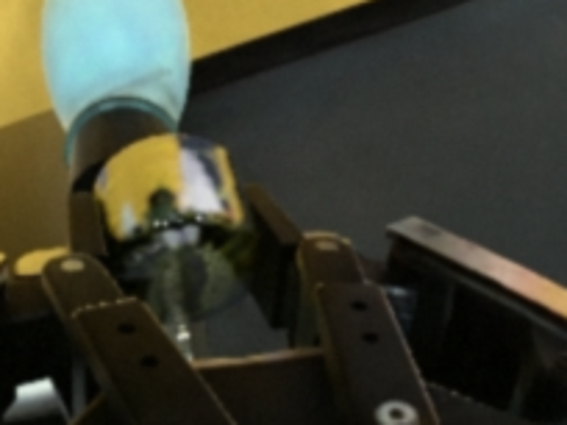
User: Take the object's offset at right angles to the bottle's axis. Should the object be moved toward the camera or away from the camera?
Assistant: away from the camera

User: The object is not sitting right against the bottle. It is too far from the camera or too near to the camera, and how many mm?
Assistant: Too near to the camera, by 9.9 mm.

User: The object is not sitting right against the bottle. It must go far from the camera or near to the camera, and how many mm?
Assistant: Far from the camera, by 9.9 mm.

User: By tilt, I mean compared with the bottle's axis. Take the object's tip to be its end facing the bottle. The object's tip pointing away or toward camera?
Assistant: toward

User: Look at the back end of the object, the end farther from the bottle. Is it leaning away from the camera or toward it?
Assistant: Away

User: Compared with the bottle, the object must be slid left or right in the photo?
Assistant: Left

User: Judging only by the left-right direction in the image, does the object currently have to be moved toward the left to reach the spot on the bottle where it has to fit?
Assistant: Yes

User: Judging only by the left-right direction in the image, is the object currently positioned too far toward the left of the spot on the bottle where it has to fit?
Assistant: No
